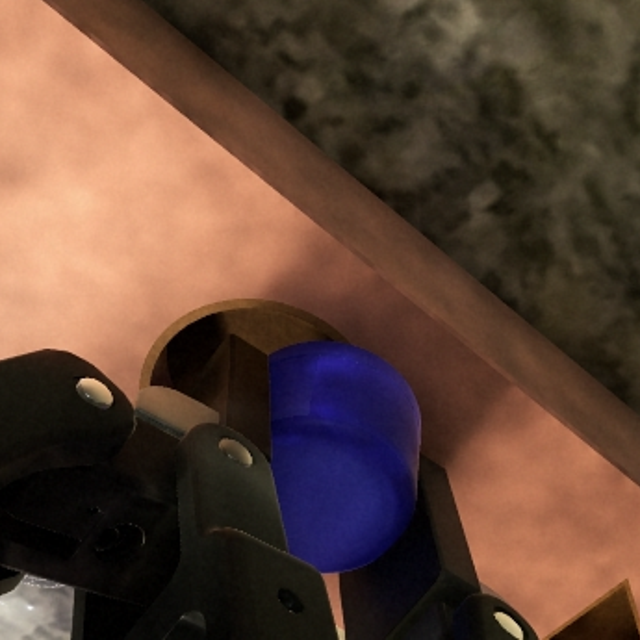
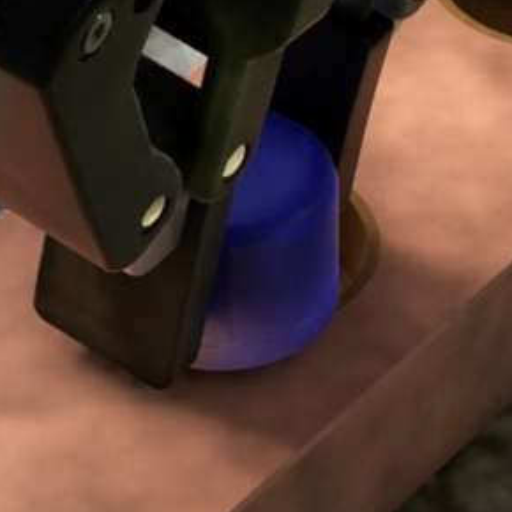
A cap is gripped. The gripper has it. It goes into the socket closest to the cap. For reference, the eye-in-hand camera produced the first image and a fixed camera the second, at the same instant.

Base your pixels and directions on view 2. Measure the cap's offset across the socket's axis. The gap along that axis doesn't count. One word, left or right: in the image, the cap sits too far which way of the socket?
left
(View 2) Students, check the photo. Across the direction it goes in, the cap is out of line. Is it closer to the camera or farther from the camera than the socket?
Closer
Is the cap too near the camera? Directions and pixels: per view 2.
Yes
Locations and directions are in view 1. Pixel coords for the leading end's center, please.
[326, 420]
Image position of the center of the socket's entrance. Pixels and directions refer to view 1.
[257, 404]
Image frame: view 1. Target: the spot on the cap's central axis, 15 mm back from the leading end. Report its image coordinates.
[317, 477]
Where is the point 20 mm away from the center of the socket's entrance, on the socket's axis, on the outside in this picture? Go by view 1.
[237, 479]
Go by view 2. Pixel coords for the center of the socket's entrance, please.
[231, 240]
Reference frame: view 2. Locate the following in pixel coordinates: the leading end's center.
[220, 293]
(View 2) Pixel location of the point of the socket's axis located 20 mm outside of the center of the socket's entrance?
[233, 121]
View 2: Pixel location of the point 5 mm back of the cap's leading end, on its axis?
[220, 264]
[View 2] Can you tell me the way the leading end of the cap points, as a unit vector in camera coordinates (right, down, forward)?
[0.03, 0.80, 0.61]
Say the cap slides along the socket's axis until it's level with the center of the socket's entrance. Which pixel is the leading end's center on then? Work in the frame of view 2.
[220, 297]
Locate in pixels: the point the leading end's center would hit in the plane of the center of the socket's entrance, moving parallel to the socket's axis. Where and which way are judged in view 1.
[327, 418]
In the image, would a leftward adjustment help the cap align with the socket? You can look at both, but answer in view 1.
Yes
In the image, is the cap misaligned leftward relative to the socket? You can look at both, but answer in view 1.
No
